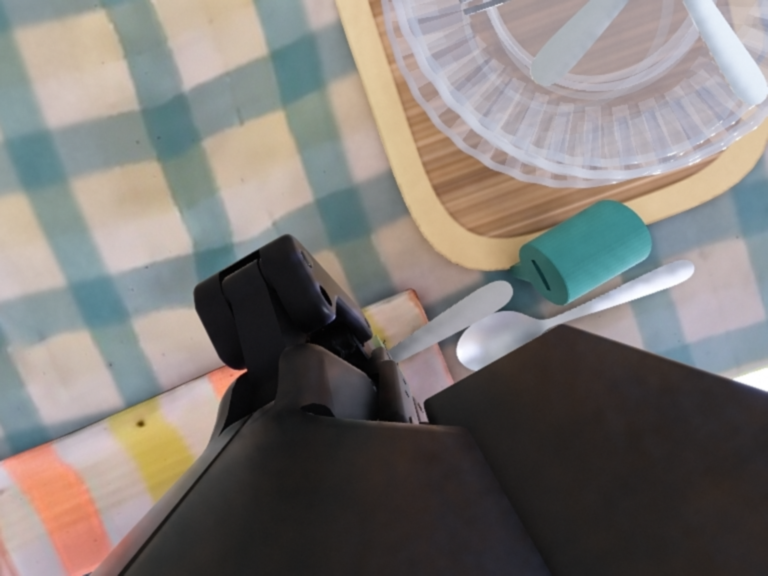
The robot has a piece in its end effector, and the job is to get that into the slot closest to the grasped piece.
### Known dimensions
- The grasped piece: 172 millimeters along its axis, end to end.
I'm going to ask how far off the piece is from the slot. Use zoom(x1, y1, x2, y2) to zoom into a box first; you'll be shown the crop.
zoom(420, 220, 580, 380)
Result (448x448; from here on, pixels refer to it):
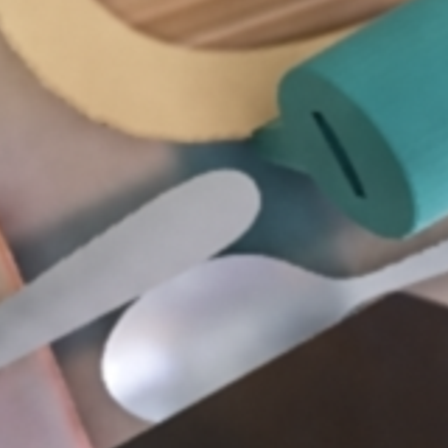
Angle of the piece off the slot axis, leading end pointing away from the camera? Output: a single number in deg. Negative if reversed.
+2
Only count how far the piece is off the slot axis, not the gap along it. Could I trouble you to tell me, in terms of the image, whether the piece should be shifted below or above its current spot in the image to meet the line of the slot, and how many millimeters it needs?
Below, 3 mm
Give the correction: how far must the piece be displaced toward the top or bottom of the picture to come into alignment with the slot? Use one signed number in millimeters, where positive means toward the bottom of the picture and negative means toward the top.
+3 mm
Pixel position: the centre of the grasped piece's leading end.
(255, 186)
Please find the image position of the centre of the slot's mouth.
(340, 155)
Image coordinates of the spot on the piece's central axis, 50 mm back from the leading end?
(32, 314)
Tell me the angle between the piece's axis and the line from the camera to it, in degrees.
71°
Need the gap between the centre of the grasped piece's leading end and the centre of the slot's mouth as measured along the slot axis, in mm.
18 mm
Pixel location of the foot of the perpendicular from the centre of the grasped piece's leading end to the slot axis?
(262, 200)
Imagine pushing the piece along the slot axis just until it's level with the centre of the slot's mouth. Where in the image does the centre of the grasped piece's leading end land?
(334, 140)
